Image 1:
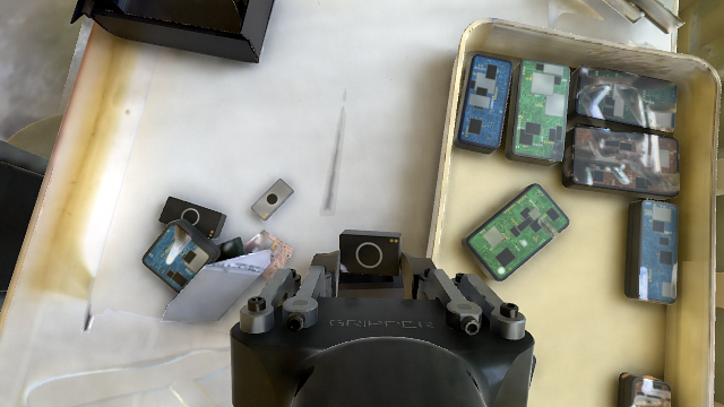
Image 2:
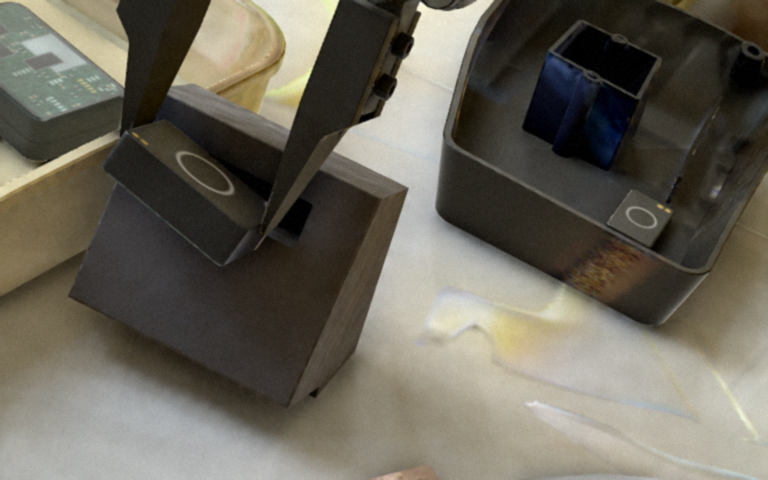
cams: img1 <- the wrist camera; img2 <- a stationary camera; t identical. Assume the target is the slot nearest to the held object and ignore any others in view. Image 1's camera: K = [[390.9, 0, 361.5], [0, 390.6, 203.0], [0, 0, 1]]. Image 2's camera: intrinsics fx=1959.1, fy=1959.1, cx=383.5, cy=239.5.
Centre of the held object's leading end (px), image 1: (370, 271)
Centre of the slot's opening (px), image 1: (362, 278)
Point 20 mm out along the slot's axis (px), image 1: (361, 247)
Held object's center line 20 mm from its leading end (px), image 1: (370, 239)
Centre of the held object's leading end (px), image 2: (211, 183)
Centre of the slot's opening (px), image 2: (235, 193)
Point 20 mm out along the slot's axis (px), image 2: (208, 201)
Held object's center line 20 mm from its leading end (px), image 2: (178, 196)
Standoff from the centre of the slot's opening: 5 mm
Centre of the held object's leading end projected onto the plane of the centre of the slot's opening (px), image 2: (218, 181)
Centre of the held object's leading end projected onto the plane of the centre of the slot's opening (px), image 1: (370, 278)
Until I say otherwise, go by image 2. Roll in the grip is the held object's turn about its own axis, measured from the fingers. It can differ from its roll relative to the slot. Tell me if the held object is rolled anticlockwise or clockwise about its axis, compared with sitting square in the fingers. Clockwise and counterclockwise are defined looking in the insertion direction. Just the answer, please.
Clockwise
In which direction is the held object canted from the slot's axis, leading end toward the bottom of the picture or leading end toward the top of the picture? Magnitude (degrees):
Up, 2.3 deg
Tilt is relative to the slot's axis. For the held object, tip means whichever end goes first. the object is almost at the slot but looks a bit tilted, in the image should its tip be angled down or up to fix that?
its tip should be angled down.
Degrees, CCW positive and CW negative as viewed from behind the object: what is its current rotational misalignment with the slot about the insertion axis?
-13.1°
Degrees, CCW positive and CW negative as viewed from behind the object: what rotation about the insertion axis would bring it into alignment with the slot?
13.1°
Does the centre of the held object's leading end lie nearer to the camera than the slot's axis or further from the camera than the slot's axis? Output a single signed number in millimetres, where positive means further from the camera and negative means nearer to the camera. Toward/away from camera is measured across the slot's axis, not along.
3
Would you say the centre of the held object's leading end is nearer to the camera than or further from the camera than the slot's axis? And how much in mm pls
Further, 3 mm
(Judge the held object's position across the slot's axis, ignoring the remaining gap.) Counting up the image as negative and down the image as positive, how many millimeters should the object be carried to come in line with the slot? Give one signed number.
+4 mm
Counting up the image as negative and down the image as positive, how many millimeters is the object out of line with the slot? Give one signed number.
-4 mm
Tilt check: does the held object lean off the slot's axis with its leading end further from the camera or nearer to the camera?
Nearer
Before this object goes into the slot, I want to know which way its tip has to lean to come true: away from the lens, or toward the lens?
Away from the lens
